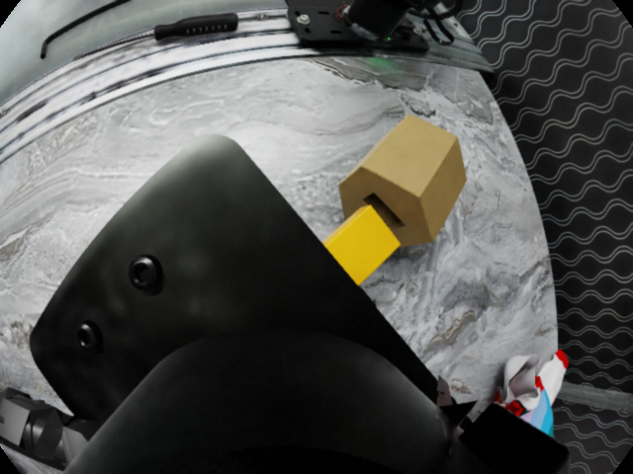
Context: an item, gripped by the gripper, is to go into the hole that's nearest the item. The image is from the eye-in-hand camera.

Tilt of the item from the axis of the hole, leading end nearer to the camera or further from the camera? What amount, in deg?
7.1° nearer
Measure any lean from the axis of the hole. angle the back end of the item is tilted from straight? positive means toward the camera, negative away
-7.1°
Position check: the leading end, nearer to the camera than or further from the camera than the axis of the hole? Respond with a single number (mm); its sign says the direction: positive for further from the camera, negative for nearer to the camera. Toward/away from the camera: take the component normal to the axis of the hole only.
-16.2
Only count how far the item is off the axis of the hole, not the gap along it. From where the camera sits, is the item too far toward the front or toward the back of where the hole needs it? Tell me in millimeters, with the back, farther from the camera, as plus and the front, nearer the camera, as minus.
-16.2 mm
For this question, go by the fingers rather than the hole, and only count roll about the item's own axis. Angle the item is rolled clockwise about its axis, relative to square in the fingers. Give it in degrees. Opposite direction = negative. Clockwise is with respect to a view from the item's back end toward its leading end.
+1.8
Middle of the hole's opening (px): (383, 212)
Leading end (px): (381, 225)
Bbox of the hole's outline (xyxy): [362, 192, 405, 229]
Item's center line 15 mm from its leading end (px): (361, 243)
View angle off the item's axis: 69.7°
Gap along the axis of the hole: 17.1 mm
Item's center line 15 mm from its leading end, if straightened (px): (365, 245)
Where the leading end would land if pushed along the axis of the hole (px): (396, 204)
